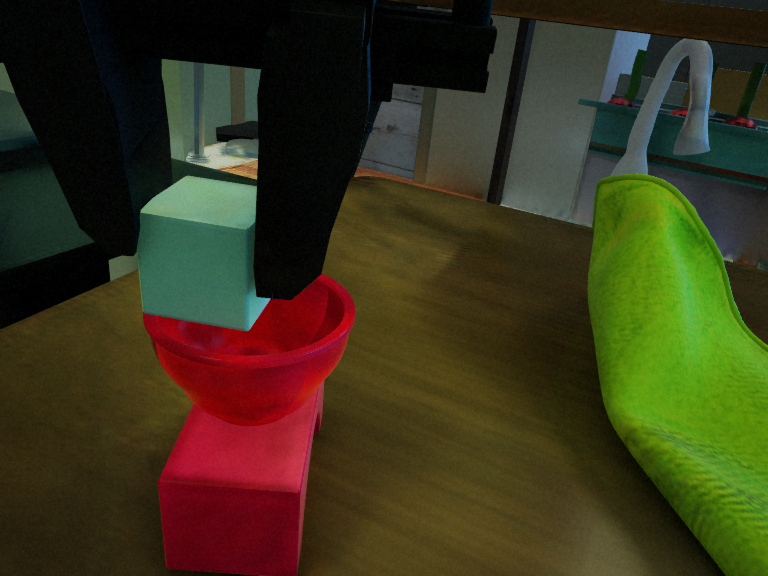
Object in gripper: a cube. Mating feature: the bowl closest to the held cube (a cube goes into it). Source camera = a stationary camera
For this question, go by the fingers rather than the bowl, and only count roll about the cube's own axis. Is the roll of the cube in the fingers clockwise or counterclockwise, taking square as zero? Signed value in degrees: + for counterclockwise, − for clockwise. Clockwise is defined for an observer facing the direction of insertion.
-8
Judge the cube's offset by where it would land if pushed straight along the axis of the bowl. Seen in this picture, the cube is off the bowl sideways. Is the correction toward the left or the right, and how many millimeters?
Toward the right, 7.8 mm
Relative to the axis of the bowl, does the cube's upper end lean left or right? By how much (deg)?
0°
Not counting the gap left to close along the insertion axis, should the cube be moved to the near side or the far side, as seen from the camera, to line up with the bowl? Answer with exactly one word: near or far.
far
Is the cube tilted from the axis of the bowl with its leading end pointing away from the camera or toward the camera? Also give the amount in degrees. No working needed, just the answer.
Away, 1°
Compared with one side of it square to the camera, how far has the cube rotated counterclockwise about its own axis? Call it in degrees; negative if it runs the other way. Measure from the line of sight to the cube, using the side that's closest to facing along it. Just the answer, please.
-23
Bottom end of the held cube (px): (217, 297)
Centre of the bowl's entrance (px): (252, 302)
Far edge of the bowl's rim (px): (250, 263)
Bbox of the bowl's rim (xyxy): [154, 263, 345, 354]
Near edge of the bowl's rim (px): (256, 354)
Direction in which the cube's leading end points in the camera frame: [-0.11, 0.88, 0.47]
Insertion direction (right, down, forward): [-0.10, 0.89, 0.45]
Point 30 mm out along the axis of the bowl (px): (252, 176)
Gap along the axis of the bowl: 2.5 mm
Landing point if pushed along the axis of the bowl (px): (217, 307)
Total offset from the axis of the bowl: 8.0 mm
